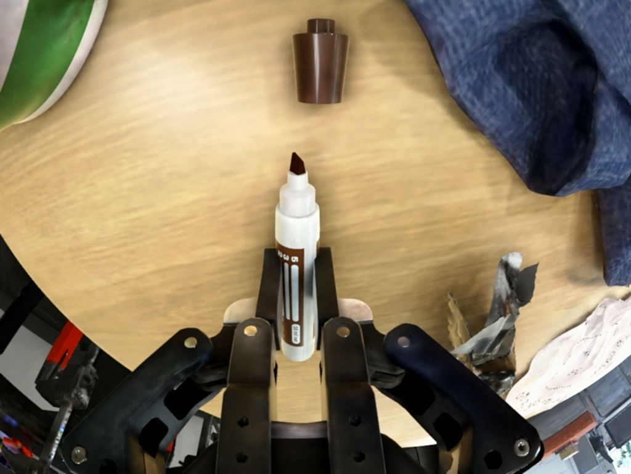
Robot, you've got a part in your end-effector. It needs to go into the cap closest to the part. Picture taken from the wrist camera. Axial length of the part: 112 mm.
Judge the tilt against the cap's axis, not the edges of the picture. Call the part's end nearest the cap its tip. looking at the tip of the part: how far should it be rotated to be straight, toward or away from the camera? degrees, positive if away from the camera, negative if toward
+5°
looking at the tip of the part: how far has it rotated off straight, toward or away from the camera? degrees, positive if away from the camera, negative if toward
-5°
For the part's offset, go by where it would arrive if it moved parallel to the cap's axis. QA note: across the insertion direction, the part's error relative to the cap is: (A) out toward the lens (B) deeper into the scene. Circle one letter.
A
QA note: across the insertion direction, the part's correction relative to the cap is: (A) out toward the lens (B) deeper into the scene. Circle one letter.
B
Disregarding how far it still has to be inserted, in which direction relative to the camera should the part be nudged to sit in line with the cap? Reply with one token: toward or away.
away
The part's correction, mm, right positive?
7.4 mm
